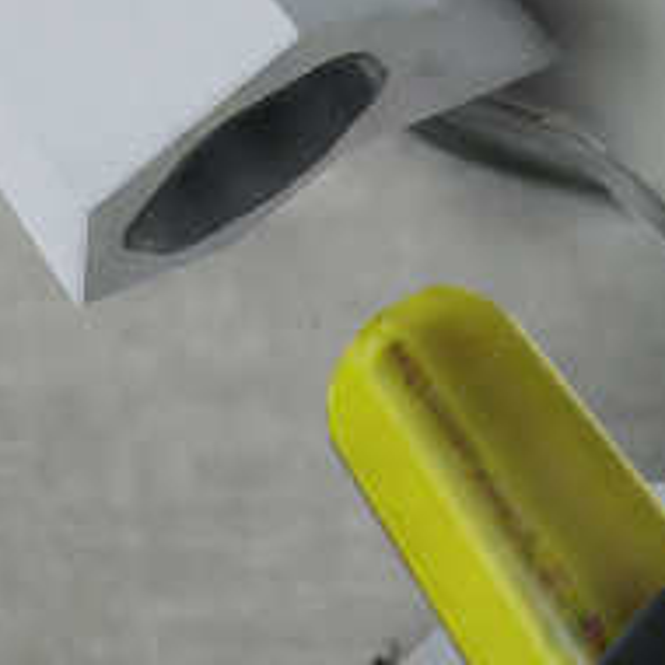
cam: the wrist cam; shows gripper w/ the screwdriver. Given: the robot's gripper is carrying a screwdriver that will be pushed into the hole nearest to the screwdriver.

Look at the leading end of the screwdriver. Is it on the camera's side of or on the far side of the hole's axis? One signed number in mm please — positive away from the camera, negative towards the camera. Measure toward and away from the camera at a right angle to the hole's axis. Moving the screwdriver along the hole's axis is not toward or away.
0

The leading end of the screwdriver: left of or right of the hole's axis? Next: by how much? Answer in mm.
1 mm left

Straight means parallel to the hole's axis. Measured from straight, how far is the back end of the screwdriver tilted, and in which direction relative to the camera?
14.0°, toward the camera

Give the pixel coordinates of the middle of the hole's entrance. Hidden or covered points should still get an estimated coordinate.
(262, 155)

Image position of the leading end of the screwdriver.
(383, 328)

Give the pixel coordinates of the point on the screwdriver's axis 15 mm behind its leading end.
(487, 468)

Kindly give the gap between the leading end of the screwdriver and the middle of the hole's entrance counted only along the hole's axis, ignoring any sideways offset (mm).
19

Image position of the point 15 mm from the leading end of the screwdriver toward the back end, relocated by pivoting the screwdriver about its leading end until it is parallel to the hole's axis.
(491, 472)

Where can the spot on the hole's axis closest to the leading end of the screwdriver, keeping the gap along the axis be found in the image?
(389, 324)

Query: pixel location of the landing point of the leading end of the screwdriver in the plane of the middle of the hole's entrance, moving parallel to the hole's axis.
(257, 158)

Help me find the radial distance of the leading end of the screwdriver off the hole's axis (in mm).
1
